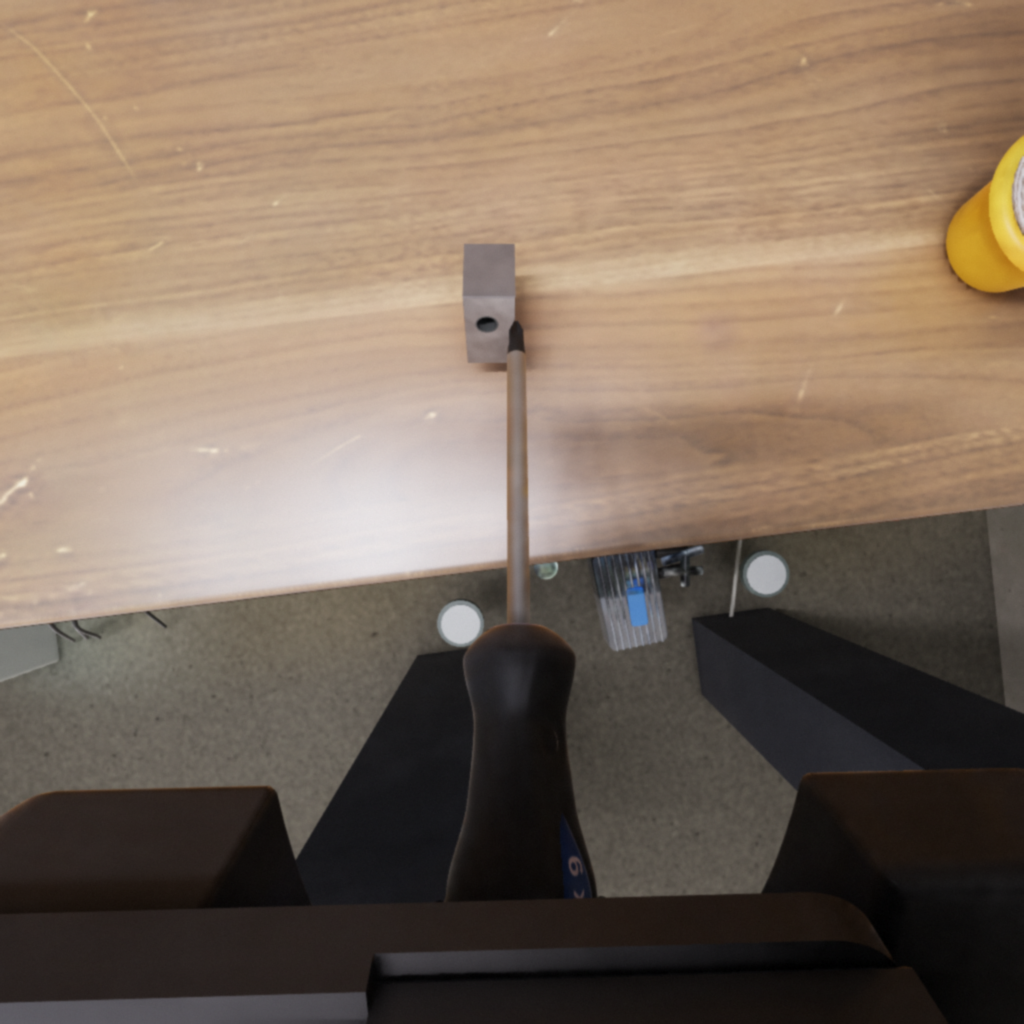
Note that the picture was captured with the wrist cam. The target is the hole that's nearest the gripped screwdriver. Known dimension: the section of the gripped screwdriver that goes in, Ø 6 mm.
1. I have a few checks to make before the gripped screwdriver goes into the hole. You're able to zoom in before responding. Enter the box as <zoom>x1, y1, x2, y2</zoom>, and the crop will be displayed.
<zoom>470, 270, 580, 380</zoom>
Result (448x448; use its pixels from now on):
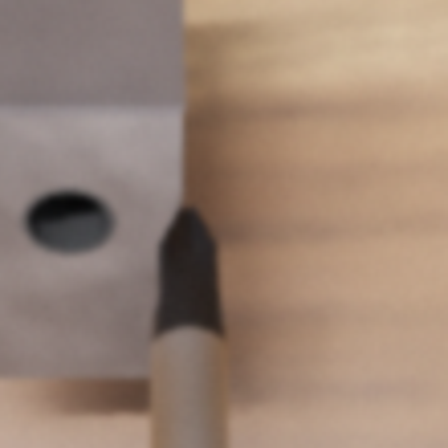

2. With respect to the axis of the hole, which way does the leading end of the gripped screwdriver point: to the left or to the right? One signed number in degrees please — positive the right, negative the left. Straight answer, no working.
+1

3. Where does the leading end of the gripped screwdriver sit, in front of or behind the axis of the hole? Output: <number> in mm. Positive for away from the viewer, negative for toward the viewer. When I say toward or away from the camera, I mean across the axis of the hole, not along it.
-3.7

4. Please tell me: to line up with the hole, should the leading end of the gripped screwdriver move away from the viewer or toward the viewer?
Away

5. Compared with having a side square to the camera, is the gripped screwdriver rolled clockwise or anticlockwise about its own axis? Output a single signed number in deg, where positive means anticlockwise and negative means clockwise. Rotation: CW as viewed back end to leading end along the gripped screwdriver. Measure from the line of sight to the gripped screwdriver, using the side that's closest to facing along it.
-1

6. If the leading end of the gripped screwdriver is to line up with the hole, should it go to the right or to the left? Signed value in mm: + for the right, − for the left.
-9.6

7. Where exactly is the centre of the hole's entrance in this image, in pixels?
[68, 222]

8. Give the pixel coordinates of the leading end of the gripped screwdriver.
[187, 212]

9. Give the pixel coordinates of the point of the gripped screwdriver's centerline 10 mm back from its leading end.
[188, 311]

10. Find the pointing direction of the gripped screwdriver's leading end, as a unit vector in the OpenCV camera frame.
[0.00, -0.91, 0.41]

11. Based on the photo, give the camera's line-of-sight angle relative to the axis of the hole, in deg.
47

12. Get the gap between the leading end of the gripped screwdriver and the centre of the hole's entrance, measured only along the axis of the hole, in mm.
2.3

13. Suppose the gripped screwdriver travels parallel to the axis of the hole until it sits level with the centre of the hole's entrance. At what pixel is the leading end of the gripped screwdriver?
[187, 190]

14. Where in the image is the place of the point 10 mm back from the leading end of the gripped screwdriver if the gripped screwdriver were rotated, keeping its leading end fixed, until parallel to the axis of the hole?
[189, 309]
